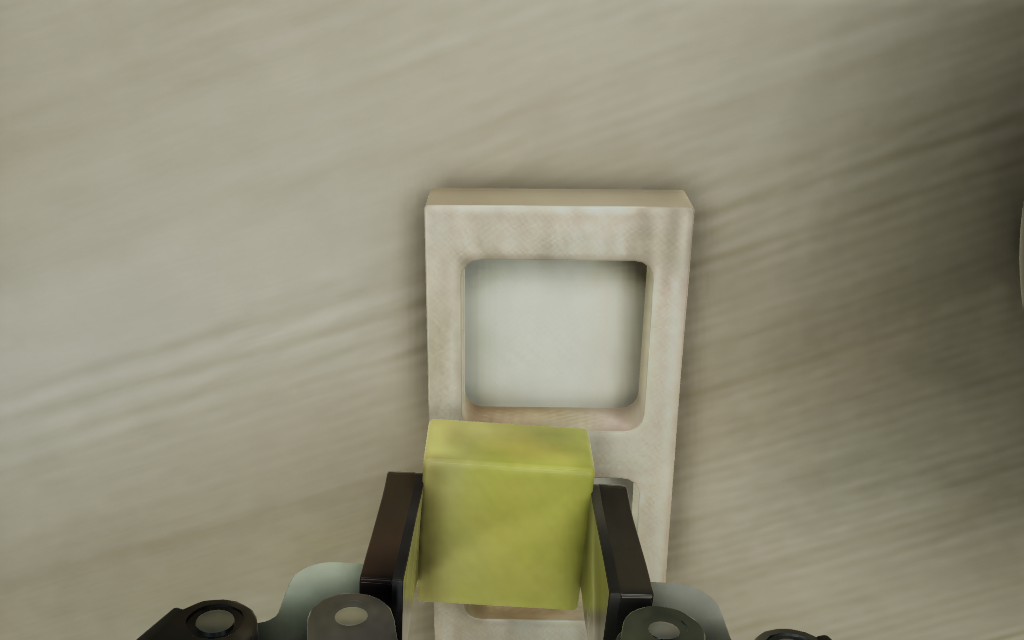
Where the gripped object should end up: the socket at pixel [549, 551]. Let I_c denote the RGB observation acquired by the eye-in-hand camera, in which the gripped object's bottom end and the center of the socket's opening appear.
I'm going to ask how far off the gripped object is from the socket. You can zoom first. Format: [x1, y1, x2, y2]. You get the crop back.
[210, 100, 750, 640]
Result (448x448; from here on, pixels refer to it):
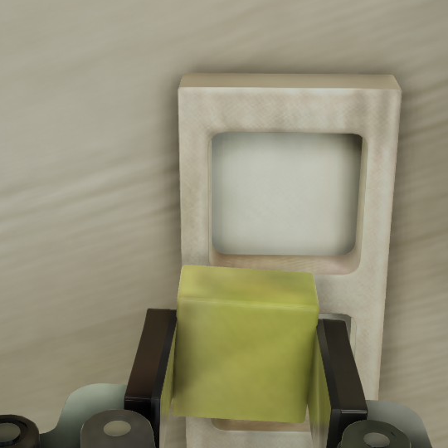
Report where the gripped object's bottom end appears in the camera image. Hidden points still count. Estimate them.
(243, 324)
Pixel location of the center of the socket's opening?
(281, 374)
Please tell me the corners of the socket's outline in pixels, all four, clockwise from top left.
(208, 312), (358, 314), (350, 432), (210, 431)
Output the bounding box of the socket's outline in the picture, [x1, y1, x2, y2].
[208, 312, 358, 432]
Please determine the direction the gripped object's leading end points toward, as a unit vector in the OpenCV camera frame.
[-0.01, -0.38, 0.93]
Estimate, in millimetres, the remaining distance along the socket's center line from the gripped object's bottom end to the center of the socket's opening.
16.1 mm
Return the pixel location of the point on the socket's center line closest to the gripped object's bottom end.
(283, 411)
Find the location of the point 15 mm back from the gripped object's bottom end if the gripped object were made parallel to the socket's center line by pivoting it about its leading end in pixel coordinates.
(242, 359)
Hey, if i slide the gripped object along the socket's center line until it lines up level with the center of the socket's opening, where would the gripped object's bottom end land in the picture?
(244, 291)
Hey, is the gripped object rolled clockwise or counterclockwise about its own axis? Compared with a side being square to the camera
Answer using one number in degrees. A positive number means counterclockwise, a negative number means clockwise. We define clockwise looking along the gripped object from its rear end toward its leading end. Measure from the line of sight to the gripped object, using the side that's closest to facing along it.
-4
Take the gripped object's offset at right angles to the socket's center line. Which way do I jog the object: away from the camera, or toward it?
away
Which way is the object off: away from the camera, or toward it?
toward
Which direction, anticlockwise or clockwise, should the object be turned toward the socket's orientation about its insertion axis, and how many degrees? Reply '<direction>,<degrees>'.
anticlockwise,4
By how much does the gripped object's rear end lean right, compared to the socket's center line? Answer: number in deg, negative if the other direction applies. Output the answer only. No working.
1
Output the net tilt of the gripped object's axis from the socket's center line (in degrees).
1 deg
